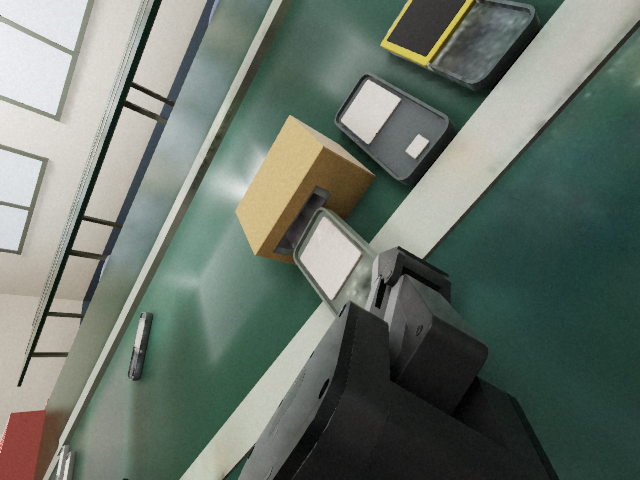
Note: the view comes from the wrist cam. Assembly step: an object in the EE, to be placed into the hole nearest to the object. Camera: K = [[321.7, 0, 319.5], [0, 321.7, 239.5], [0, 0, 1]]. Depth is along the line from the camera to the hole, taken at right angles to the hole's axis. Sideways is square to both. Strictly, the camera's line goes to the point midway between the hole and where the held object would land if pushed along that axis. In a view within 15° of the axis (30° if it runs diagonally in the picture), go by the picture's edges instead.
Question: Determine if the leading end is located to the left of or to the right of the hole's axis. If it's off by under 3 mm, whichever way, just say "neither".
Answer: neither

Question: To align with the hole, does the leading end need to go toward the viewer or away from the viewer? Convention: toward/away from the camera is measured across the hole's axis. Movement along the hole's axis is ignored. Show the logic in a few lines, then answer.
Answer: Leading end at (309, 231), hole at (302, 223)
Gap along the axis ≈ 1.5 mm
Pushed straight in, it lands at (309, 230)
Its miss has a component of 10.1 px away from the viewer
Scale that way ≈ 0.92 px/mm
Offset = 10.1 / 0.92 = 11.0 mm
Answer: toward

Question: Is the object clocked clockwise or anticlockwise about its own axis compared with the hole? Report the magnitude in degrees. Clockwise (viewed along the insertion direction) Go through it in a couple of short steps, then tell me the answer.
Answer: Across its leading end, its midline runs from (298, 252) to (322, 209)
Matched to the hole, that would run from (297, 252) to (322, 209)
So it's rolled about 2° anticlockwise
Answer: anticlockwise, 2°

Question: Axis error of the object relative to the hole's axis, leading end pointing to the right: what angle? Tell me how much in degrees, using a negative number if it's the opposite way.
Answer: -5

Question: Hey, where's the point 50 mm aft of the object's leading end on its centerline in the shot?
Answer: (342, 269)

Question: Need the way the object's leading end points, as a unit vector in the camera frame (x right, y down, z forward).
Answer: [-0.48, -0.53, 0.70]

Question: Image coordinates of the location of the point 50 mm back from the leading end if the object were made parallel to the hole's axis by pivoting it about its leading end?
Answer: (338, 273)
